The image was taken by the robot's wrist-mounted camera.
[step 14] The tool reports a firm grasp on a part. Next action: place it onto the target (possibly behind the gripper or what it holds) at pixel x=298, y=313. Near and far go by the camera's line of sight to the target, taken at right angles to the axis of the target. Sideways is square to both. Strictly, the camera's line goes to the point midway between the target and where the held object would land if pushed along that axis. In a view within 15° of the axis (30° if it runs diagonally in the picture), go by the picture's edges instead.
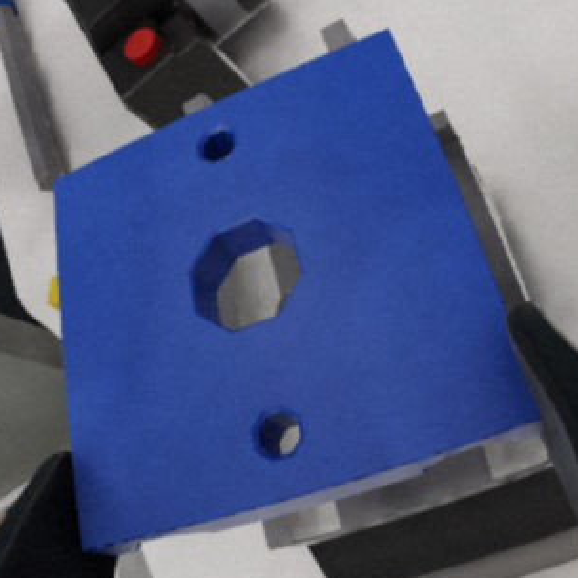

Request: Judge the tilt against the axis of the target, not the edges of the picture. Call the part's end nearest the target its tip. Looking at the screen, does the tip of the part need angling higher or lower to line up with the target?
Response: Higher
